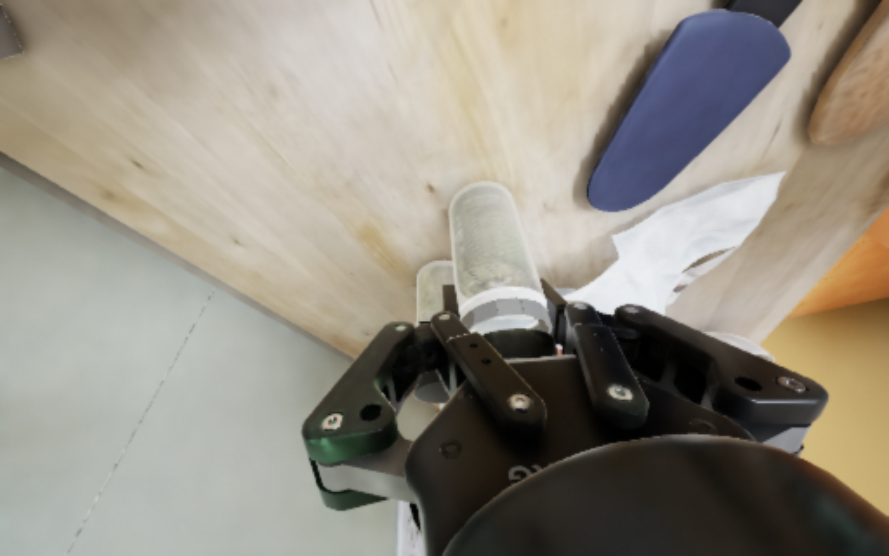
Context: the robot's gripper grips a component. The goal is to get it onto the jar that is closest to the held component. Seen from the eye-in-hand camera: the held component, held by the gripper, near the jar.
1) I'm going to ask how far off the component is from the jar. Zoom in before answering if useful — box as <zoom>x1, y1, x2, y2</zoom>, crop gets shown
<zoom>360, 230, 540, 410</zoom>
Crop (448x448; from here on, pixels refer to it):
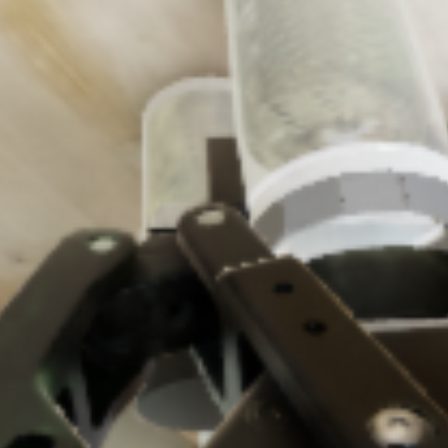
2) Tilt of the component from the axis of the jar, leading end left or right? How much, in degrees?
0°
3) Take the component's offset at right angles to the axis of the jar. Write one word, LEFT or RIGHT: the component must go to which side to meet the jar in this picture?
RIGHT
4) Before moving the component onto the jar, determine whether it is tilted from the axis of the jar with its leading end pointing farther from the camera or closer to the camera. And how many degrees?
closer, 3°
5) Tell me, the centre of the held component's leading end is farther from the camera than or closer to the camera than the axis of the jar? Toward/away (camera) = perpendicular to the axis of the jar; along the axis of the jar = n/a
farther
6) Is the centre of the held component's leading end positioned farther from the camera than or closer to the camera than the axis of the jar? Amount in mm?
farther, 7.8 mm
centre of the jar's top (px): [364, 268]
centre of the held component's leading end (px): [358, 301]
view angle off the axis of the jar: 63°
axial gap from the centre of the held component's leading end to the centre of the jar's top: 3.1 mm
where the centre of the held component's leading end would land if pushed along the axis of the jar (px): [355, 287]
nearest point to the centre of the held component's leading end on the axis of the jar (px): [367, 282]
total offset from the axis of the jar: 8.1 mm
